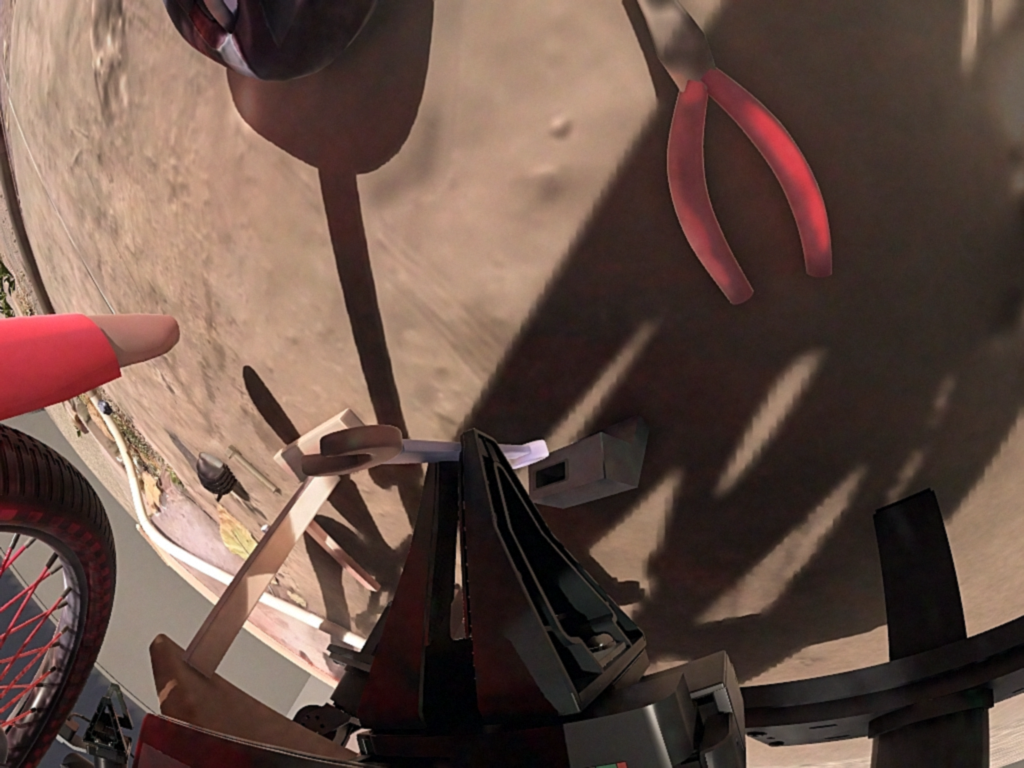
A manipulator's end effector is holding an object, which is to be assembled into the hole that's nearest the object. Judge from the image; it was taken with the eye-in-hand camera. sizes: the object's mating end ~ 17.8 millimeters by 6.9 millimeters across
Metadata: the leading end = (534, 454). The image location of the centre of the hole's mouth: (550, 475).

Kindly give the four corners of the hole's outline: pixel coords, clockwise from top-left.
(535, 471), (564, 461), (565, 478), (535, 488)
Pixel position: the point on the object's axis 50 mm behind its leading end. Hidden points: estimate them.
(484, 455)
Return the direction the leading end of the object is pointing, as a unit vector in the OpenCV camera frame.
[0.38, 0.14, 0.91]
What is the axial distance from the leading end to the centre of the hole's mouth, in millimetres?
15.1 mm
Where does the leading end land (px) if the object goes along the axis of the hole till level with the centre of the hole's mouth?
(558, 461)
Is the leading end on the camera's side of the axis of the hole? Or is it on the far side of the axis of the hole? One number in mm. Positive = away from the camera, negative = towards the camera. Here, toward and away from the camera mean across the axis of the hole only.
-2.7
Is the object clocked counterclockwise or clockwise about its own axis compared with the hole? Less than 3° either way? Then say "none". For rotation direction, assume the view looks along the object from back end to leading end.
counterclockwise
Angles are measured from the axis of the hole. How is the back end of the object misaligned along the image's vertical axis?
Tilted down
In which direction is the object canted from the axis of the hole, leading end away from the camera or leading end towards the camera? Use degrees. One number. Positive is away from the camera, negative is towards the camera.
+30
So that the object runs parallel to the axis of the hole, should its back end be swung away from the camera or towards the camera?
away
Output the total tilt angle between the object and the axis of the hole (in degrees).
31°
